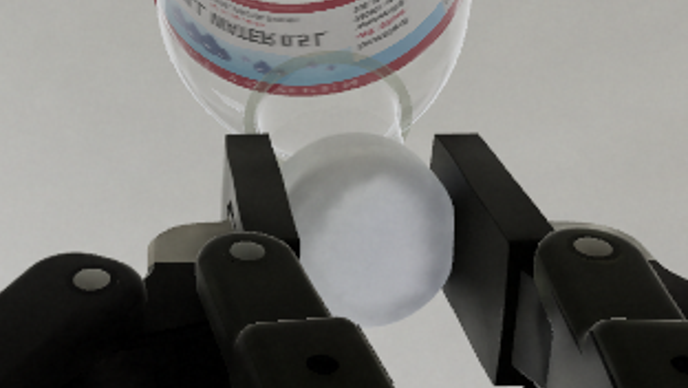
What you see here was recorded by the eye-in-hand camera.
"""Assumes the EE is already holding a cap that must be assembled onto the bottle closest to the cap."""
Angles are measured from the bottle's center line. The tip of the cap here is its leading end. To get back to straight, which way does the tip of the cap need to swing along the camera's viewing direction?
Toward the camera
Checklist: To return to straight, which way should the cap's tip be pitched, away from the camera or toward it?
The tip should be pitched 27.1° toward the camera.
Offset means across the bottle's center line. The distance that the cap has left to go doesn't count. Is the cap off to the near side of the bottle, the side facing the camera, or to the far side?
far
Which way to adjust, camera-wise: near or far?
Near.
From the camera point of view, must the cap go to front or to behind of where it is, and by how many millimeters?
To front, 5.8 mm
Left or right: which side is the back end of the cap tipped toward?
Right
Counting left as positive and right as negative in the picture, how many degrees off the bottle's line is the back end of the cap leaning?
-7.6°
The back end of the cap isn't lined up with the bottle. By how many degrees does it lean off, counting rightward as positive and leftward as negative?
+7.6°
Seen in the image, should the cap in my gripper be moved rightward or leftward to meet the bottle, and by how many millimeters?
Leftward, 1.6 mm
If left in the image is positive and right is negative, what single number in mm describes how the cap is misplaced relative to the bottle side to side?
-1.6 mm
